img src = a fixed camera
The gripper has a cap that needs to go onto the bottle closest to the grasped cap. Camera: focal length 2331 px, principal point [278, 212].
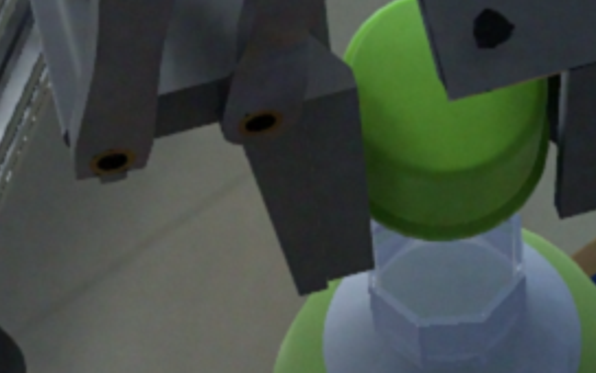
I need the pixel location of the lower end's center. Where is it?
[439, 138]

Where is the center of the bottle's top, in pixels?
[444, 250]

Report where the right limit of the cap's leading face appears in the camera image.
[548, 131]

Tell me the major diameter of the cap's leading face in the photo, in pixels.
217

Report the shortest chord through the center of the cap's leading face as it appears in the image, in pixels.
202

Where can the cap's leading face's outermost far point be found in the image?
[432, 38]

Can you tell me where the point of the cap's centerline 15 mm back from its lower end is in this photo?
[442, 101]

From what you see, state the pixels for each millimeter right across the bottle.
6.3

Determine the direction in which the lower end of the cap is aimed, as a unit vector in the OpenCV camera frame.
[0.04, 0.33, 0.94]

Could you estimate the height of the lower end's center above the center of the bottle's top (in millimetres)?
24.5

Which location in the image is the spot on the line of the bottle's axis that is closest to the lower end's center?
[439, 183]

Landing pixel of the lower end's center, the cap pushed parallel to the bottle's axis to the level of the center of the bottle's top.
[444, 207]

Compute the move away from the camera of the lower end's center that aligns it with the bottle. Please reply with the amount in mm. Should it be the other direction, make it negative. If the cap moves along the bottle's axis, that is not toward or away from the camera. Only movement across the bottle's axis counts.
-7.6

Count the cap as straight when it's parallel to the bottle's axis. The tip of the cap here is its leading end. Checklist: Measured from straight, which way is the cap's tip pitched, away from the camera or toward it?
The tip is pitched 6° away from the camera.

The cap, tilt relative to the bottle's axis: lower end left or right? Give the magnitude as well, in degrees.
3° left

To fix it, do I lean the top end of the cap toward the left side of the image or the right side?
Left side
